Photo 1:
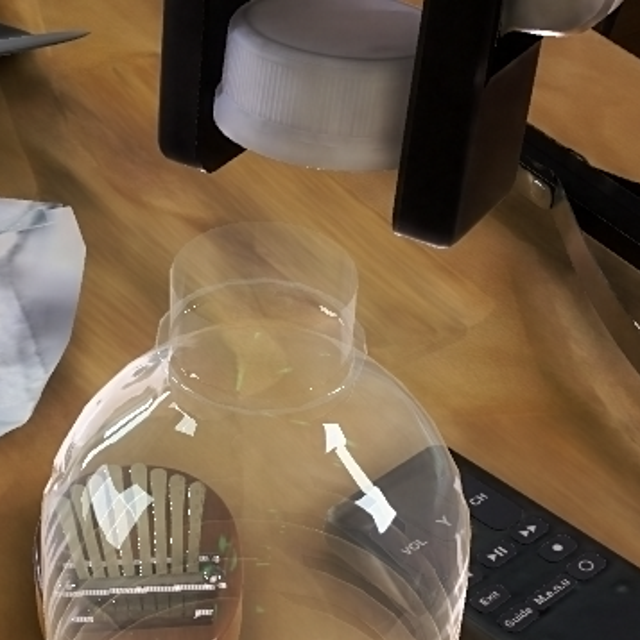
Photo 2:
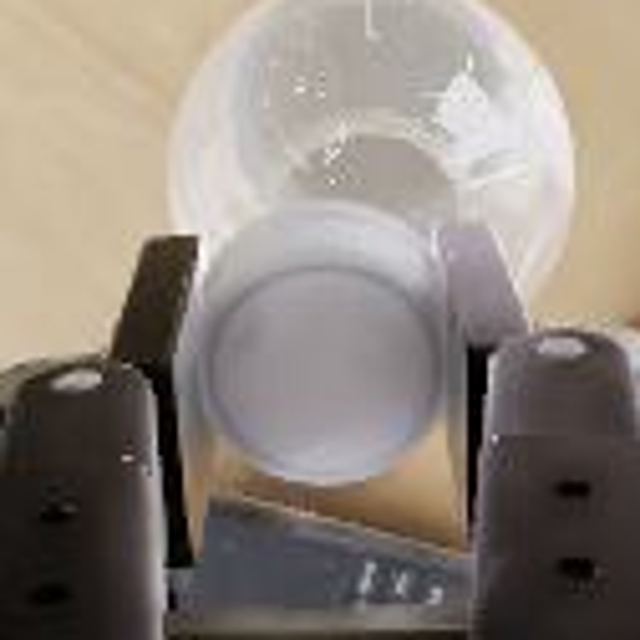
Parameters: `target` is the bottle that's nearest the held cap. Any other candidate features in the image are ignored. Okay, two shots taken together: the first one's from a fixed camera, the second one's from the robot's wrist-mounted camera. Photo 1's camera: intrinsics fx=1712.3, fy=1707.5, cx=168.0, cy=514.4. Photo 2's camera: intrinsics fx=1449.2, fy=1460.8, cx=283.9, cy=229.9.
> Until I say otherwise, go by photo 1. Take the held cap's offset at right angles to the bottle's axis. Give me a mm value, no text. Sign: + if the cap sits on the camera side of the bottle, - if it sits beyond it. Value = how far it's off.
-3.2
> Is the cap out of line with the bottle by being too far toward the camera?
No
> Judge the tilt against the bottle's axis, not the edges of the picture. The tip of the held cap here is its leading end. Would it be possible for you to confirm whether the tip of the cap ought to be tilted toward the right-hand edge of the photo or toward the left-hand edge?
It ought to be tilted toward the right-hand edge.
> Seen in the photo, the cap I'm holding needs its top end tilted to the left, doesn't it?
Yes
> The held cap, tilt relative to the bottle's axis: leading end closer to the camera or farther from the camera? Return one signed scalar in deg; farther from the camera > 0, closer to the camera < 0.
-10
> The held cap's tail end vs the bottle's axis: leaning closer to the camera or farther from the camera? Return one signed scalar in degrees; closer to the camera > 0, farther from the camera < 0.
-10
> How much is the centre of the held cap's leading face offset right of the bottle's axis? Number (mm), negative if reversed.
7.1
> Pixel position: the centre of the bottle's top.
[261, 336]
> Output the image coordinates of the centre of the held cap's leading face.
[331, 124]
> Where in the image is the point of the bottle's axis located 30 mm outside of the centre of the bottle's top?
[270, 135]
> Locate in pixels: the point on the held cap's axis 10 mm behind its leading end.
[342, 41]
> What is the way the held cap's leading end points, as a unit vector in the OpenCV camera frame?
[-0.07, 0.82, 0.57]
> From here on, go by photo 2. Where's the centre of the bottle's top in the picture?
[368, 216]
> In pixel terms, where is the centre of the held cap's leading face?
[324, 322]
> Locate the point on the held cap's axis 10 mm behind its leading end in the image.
[325, 363]
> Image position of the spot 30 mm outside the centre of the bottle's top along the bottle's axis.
[367, 265]
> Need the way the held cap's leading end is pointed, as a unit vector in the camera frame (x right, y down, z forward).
[0.02, -0.36, 0.93]
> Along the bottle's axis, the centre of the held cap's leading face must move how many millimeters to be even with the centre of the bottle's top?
30.0 mm
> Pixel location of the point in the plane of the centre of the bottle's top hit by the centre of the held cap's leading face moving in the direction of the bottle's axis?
[332, 264]
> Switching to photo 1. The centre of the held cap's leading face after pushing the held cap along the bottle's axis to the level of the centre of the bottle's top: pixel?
[316, 324]
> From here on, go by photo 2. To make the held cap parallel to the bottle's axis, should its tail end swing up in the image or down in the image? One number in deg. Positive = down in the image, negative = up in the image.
-10
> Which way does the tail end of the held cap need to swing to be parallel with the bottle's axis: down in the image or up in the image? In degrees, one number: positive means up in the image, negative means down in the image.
10
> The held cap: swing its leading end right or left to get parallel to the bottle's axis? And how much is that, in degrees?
right, 2°
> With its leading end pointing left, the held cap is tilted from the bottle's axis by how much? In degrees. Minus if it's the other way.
2
